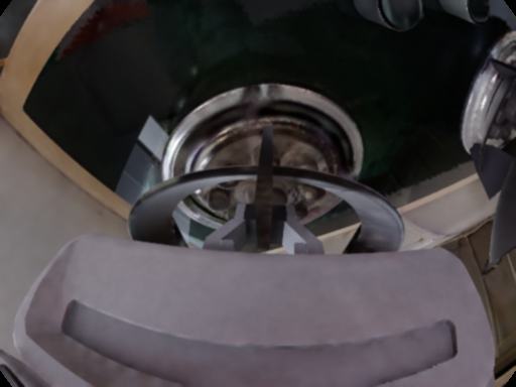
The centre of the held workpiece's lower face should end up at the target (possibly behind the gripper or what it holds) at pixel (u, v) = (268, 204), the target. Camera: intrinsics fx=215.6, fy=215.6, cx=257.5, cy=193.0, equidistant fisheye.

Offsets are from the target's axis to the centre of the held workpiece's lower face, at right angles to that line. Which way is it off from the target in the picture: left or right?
Left

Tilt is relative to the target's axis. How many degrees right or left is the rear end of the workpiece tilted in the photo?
8° left.

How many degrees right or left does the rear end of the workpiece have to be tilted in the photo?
8° right.
